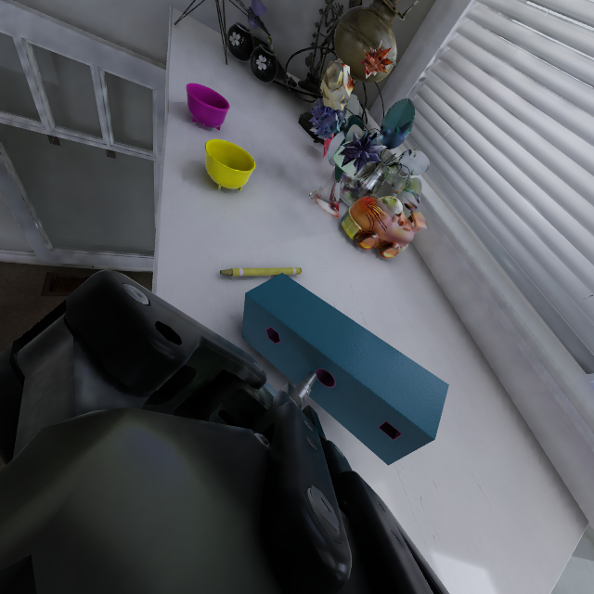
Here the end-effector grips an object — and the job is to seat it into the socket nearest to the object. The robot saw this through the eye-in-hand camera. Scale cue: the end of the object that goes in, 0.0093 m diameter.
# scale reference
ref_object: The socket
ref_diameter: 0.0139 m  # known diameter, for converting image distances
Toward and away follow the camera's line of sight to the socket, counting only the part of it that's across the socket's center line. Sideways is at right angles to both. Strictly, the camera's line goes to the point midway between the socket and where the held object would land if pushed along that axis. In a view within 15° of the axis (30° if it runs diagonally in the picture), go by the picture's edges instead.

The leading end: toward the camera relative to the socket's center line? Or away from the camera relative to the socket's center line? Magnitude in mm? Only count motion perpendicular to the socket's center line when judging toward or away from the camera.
Toward, 2 mm
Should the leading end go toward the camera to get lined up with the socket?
No
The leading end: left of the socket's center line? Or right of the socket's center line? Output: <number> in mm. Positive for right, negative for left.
-7
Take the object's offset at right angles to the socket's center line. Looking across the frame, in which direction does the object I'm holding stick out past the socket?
To the left.
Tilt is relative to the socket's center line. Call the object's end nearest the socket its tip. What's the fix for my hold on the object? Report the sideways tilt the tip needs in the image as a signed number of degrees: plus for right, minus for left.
5.5°
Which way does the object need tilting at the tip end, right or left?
Right
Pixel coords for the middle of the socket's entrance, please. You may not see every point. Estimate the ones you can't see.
[325, 378]
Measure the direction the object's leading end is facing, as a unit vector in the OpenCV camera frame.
[0.50, -0.41, 0.76]
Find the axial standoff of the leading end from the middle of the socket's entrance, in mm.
6 mm
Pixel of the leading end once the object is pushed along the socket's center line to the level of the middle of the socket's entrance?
[318, 369]
